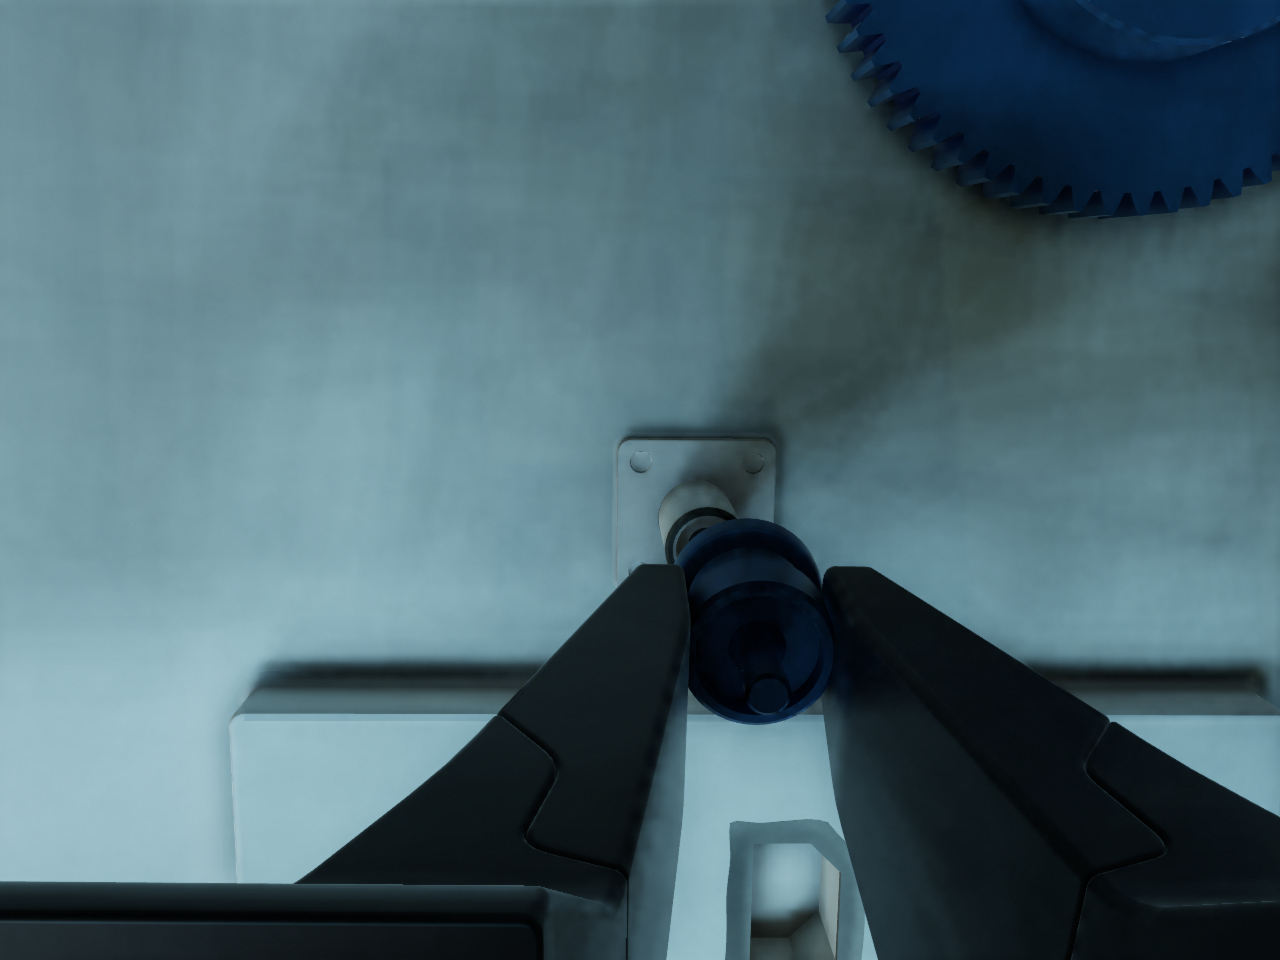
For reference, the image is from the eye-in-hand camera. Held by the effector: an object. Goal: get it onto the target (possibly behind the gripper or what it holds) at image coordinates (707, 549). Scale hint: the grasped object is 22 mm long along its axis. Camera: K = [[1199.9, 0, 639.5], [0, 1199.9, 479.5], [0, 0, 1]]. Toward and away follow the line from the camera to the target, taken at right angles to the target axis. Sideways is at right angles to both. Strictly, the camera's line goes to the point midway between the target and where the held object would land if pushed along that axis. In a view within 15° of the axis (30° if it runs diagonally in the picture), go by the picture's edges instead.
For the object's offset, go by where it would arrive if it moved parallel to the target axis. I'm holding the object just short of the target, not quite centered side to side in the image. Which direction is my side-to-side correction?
Leftward.

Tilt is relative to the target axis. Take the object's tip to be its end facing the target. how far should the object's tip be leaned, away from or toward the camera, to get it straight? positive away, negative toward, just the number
+6°

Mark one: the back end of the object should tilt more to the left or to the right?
right

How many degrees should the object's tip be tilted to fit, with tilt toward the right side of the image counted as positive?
-4°

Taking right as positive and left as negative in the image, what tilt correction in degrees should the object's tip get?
-4°

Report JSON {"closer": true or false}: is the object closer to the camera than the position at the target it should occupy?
{"closer": false}
